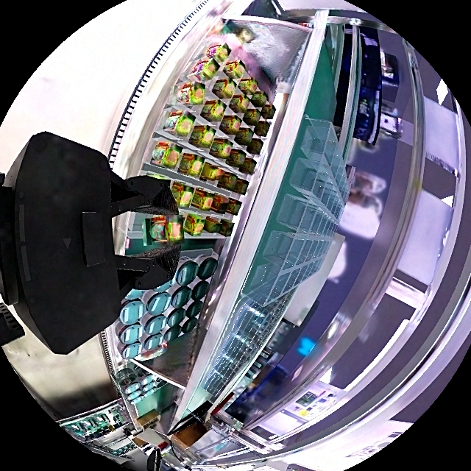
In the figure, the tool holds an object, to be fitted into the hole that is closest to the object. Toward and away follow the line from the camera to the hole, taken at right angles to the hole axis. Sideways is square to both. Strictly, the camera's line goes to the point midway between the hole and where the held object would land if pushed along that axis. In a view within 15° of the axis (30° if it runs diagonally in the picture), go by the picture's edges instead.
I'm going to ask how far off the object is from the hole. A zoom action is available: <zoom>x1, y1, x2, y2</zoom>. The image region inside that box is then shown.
<zoom>100, 190, 200, 290</zoom>
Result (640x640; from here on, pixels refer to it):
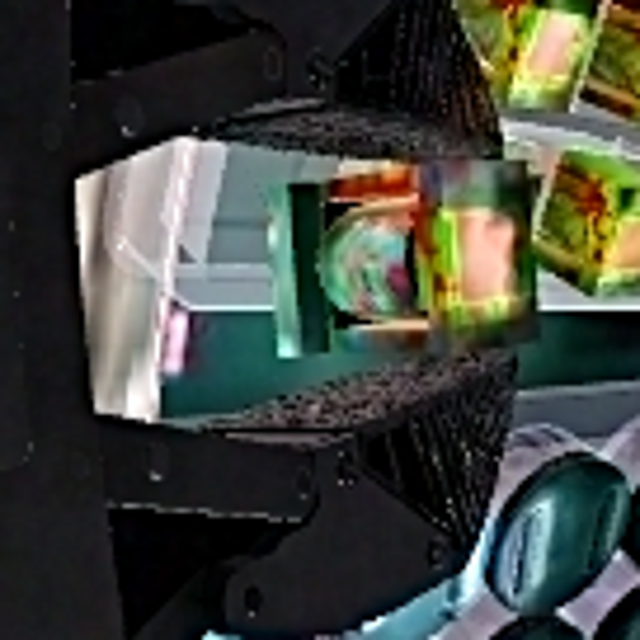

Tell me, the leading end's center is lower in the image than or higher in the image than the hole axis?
lower

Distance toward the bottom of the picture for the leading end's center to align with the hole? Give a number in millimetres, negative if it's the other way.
-6.1

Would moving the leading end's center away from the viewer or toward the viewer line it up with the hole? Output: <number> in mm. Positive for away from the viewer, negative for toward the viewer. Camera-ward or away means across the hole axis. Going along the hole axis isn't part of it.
3.7

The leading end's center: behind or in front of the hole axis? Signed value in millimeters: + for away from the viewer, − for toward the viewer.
-3.7

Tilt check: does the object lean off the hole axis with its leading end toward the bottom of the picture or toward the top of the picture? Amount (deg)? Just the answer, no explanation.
down, 20°

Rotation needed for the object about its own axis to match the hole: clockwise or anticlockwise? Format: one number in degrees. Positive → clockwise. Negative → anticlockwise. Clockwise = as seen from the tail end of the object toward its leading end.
6

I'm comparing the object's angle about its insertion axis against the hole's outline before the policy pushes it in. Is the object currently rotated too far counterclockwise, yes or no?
Yes.

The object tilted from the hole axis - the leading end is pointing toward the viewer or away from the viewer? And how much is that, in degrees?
away, 13°

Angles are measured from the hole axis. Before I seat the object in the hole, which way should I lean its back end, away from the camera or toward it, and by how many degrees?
Away from the camera, by 13 degrees.

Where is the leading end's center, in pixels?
(334, 264)

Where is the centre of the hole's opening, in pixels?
(296, 199)

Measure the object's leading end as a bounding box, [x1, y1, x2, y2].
[264, 197, 400, 337]

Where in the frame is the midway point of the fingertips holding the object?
(488, 253)

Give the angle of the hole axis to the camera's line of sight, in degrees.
34°

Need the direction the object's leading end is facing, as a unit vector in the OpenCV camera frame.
[-0.84, 0.02, 0.53]

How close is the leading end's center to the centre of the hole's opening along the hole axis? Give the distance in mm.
31.1 mm

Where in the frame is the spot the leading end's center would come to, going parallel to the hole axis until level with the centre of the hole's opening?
(269, 212)
